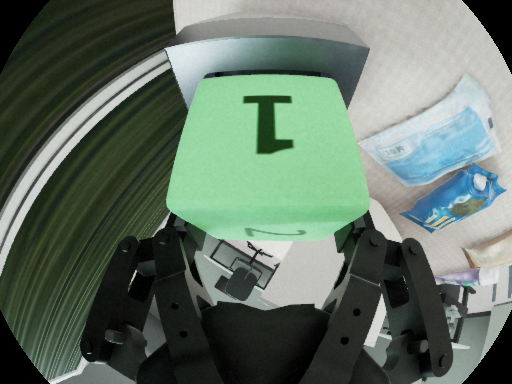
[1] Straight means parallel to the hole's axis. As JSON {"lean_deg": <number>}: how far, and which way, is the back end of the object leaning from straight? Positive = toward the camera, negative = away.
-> {"lean_deg": -2}
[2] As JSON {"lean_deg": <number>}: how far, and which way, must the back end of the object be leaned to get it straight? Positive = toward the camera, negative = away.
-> {"lean_deg": 2}
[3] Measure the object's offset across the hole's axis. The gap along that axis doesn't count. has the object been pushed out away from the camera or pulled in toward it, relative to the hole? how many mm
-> pulled in toward the camera, 3 mm
